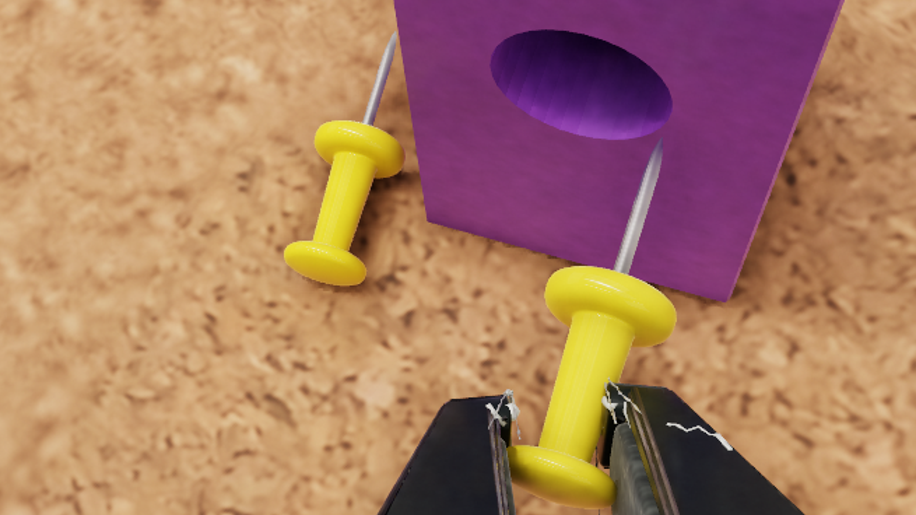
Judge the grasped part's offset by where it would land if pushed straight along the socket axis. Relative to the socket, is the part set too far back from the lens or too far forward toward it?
Too far forward toward the lens, 2.1 mm.
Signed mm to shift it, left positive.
6.0 mm
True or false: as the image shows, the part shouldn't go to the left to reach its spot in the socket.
False
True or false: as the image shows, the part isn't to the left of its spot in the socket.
True
